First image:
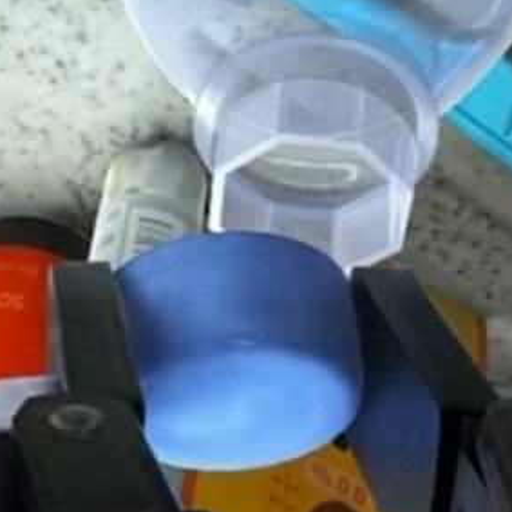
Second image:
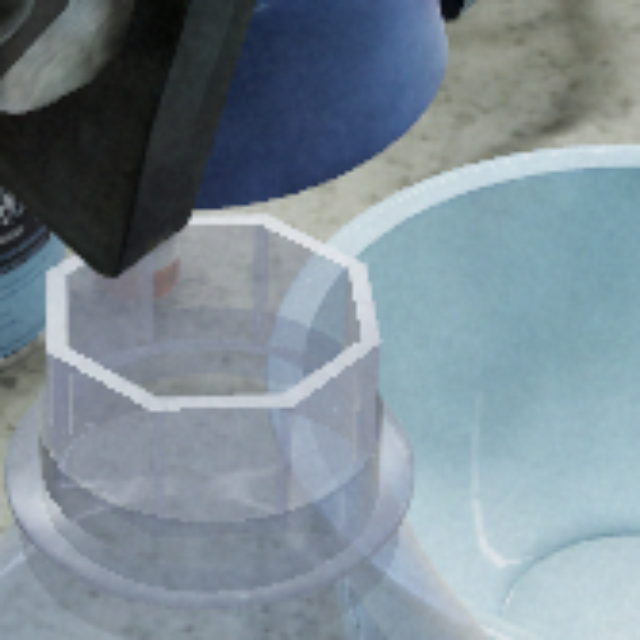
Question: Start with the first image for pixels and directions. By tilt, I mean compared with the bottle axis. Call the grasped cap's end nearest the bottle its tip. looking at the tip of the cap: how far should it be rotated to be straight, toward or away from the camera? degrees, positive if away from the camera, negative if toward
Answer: +8°

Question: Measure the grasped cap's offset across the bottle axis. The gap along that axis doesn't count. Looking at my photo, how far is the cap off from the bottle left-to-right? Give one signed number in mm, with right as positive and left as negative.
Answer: -9.7 mm

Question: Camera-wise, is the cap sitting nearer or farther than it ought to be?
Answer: farther

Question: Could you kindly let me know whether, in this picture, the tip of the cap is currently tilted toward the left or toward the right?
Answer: The tip is tilted toward the left.
